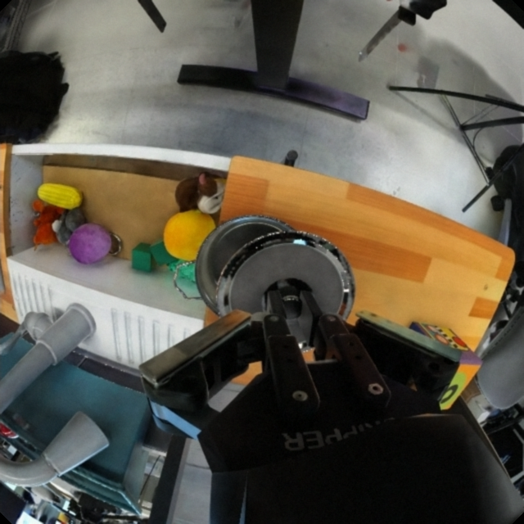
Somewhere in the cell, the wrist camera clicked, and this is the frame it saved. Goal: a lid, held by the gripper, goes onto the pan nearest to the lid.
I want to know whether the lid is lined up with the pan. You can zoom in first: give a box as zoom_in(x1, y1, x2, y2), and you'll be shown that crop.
zoom_in(180, 130, 460, 410)
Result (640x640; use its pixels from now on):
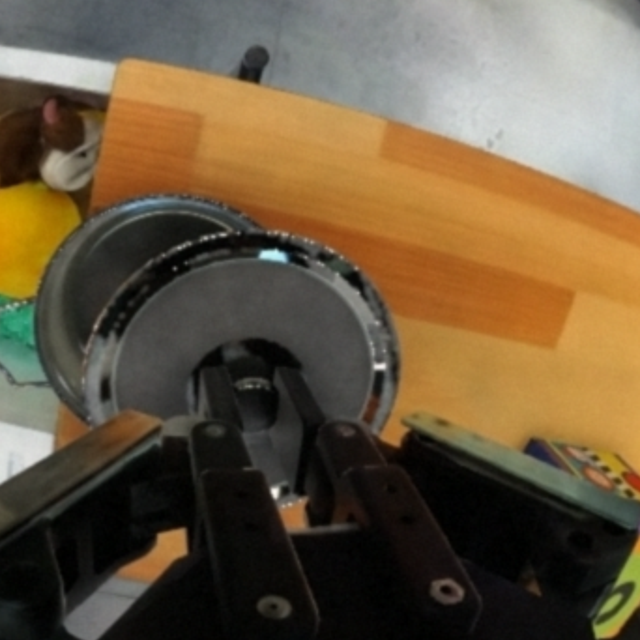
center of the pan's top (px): (170, 335)
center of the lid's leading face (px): (245, 387)
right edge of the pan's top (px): (311, 328)
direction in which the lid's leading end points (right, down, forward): [-0.05, -0.34, 0.94]
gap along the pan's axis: 31 mm
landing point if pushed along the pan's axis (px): (238, 348)
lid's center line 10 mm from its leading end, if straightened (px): (248, 403)

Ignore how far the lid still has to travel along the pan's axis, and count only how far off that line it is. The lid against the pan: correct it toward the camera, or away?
toward the camera

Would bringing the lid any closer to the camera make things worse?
No

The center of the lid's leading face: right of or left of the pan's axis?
right

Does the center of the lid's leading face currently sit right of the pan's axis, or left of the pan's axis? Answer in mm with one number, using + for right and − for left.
24

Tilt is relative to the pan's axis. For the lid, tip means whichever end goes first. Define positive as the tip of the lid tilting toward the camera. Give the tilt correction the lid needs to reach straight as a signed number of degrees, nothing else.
-2

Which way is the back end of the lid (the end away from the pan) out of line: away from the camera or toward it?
Away from the camera

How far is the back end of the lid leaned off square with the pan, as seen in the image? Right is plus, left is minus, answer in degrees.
3°

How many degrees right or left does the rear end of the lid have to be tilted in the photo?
3° left.
